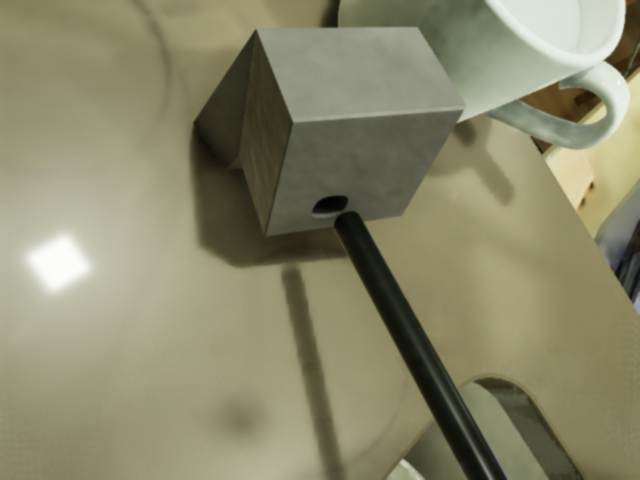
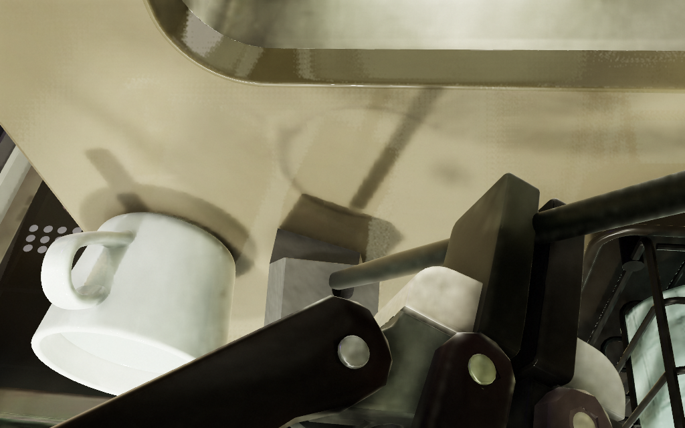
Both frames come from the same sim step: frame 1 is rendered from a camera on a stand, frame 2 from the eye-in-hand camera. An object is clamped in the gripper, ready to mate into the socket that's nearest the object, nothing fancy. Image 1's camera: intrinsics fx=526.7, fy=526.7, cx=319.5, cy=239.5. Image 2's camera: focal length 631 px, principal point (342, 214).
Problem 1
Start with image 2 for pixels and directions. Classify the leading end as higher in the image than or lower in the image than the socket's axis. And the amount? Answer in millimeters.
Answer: Higher, 3 mm
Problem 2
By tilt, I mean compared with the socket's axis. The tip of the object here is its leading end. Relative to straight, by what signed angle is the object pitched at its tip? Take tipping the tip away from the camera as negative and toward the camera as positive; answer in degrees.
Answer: -6°
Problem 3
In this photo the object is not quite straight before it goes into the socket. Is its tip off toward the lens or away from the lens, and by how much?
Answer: Away from the lens, 6°
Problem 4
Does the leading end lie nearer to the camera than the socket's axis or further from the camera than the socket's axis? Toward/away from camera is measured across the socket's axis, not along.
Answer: Nearer
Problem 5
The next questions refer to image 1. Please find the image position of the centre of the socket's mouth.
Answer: (329, 207)
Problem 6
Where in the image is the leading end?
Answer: (344, 217)
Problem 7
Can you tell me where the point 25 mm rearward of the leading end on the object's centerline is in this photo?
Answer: (384, 291)
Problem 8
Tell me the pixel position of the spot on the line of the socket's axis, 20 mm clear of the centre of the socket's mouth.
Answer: (353, 267)
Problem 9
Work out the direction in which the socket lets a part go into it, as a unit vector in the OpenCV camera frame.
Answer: [-0.31, -0.83, 0.47]
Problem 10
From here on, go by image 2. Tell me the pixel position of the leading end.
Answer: (336, 281)
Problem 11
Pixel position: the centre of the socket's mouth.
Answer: (343, 287)
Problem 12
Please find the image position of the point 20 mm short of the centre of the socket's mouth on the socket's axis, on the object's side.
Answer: (358, 284)
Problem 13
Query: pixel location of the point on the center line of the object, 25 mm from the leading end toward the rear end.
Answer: (350, 277)
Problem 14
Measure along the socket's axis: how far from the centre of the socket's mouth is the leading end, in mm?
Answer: 3 mm
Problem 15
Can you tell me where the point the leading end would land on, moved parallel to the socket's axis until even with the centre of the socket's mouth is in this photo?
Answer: (334, 281)
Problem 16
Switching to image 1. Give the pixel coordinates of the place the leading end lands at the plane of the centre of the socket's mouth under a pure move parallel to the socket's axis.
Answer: (341, 210)
